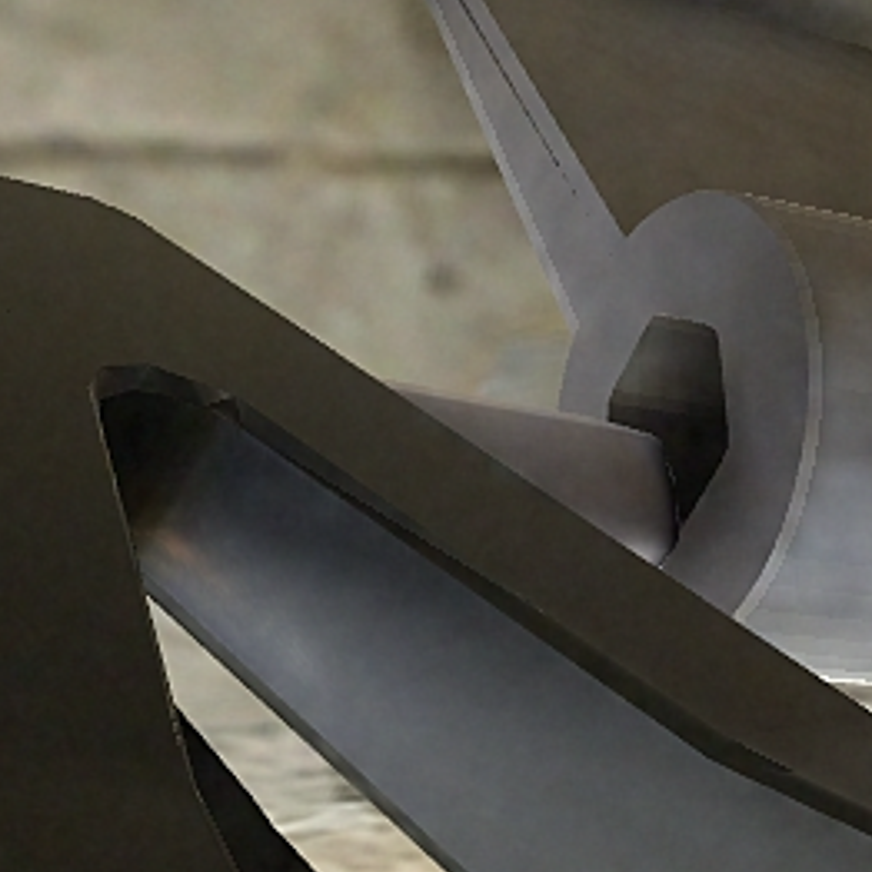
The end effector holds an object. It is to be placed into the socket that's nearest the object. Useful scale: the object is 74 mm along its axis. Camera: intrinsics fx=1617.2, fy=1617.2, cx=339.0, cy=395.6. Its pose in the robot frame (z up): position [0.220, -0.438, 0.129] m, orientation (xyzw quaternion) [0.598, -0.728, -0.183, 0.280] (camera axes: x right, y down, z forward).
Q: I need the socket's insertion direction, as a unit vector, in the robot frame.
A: [-0.43, -0.90, 0.00]
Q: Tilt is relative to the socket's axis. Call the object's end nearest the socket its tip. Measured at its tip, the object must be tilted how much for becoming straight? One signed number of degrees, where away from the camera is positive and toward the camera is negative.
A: -23.0°
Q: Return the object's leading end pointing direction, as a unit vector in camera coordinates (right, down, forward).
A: [0.73, 0.12, 0.67]
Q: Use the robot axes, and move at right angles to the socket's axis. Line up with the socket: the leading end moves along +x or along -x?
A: +x
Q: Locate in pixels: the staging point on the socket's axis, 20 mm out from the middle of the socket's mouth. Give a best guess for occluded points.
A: (335, 374)
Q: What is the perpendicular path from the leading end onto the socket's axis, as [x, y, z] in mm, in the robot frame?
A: [2.9, -1.4, -4.7]
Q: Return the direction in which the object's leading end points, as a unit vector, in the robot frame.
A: [-0.61, -0.73, -0.31]
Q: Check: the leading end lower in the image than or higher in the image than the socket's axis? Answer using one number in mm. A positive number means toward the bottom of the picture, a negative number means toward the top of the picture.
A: 5.4
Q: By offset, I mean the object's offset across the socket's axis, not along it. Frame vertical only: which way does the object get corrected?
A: Toward the top
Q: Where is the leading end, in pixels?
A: (609, 513)
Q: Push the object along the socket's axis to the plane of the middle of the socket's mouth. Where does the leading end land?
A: (668, 520)
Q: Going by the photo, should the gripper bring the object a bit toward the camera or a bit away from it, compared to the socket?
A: A bit away from the camera, 2.0 mm.
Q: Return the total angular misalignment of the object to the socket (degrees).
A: 23.0 deg
